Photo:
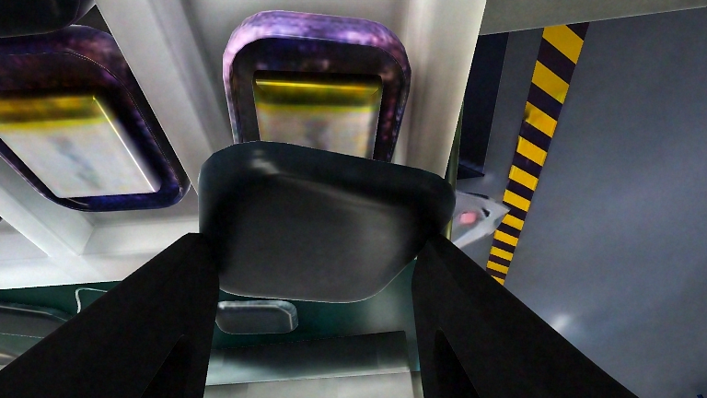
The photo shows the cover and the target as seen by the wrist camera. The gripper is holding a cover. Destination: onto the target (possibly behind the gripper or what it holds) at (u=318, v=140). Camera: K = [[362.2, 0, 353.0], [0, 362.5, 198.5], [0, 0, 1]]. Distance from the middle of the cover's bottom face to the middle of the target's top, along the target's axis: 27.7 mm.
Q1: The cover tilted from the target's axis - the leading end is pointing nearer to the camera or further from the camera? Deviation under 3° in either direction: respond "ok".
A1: nearer

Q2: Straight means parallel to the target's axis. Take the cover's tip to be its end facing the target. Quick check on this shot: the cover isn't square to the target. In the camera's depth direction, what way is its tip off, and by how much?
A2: Toward the camera, 6°

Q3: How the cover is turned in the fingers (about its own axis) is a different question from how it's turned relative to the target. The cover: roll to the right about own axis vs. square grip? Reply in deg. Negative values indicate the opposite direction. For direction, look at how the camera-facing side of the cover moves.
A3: 14

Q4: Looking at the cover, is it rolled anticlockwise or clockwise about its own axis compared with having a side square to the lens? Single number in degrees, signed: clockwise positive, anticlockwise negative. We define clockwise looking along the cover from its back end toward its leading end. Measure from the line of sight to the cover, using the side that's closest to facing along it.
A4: 13

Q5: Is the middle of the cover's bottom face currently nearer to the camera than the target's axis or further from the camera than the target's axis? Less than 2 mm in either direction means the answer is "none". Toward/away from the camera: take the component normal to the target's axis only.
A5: none

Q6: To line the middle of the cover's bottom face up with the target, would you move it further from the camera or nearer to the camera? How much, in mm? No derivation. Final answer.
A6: 0.0 mm

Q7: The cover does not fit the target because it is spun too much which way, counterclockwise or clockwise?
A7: clockwise

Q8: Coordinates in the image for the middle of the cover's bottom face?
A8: (314, 240)

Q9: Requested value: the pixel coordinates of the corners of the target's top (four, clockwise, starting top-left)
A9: (249, 79), (385, 85), (369, 186), (265, 184)

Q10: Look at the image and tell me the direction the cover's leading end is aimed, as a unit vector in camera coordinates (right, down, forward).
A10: [-0.04, -0.81, 0.58]

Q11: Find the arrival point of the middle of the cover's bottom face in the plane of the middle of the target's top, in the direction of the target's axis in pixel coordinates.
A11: (318, 140)

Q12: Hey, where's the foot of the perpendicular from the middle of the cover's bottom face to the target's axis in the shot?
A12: (315, 240)
